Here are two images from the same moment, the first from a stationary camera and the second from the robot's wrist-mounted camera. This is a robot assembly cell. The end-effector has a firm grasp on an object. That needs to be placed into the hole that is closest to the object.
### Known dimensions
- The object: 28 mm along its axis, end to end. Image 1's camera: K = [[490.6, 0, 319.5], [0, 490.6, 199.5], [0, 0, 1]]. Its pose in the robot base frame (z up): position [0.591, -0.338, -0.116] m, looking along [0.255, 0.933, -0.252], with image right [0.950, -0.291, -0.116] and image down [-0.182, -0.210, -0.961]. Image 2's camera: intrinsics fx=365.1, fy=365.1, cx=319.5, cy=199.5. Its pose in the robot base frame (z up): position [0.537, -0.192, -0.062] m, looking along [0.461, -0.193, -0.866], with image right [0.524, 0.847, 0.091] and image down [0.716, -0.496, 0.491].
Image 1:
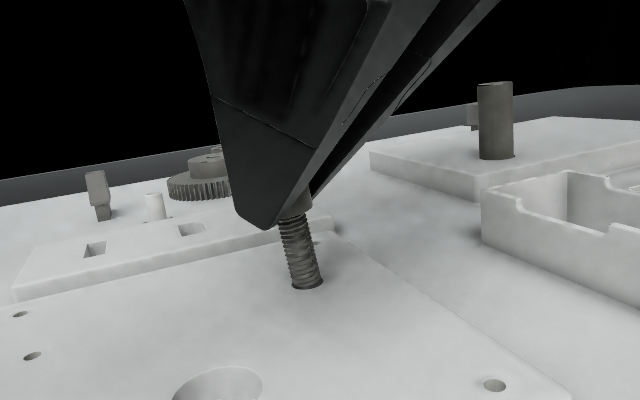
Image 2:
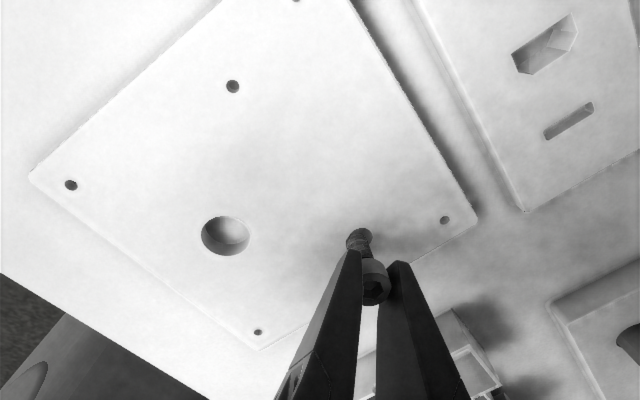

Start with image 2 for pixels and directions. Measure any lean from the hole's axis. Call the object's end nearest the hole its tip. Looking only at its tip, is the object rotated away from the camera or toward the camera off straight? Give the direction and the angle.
Away from the camera, 6°
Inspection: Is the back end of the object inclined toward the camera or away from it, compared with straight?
The back end is inclined 6° toward the camera.
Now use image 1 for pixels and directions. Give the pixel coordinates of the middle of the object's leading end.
[306, 280]
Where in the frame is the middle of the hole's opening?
[307, 282]
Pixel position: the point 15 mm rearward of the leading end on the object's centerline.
[294, 229]
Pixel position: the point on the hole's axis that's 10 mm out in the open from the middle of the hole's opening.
[302, 248]
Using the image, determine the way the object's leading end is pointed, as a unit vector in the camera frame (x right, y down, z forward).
[0.22, 0.95, 0.25]
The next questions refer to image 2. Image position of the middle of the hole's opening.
[360, 238]
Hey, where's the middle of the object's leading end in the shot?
[356, 242]
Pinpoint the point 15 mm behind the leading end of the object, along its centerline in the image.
[363, 265]
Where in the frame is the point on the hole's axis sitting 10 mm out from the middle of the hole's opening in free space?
[366, 254]
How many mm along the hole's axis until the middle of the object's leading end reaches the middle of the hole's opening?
1.5 mm
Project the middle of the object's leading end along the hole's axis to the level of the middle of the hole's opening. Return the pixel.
[355, 239]
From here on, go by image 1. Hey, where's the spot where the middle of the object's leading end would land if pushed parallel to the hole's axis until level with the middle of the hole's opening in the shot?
[307, 285]
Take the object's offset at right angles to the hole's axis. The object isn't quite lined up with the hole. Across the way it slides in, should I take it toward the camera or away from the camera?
away
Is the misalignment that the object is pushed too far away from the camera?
No
